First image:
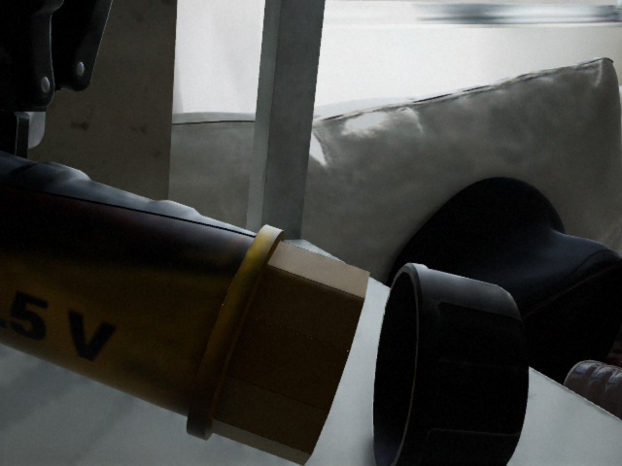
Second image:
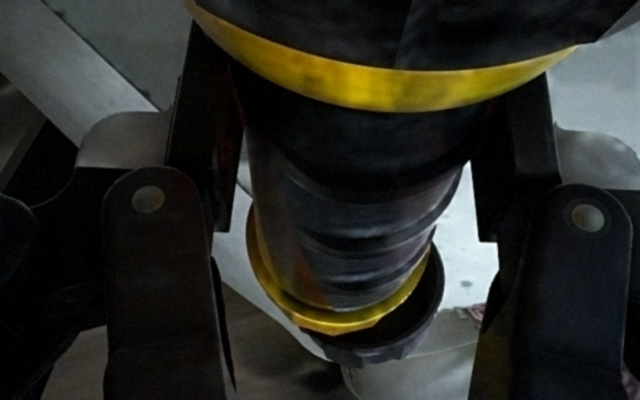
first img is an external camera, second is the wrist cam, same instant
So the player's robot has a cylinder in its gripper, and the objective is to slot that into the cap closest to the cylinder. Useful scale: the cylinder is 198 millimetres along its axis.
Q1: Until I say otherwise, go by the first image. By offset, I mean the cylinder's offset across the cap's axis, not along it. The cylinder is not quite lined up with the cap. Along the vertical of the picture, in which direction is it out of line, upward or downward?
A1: Downward
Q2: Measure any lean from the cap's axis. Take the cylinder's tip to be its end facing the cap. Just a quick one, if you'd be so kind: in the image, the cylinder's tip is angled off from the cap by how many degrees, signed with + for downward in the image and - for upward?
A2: +11°
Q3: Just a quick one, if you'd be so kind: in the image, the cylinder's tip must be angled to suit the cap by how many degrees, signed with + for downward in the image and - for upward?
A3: -11°
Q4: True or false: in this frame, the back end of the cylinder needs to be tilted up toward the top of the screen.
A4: False
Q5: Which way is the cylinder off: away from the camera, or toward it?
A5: toward
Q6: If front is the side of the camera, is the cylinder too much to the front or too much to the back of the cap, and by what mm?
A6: Too much to the front, 9 mm.
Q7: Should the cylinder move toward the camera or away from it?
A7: away
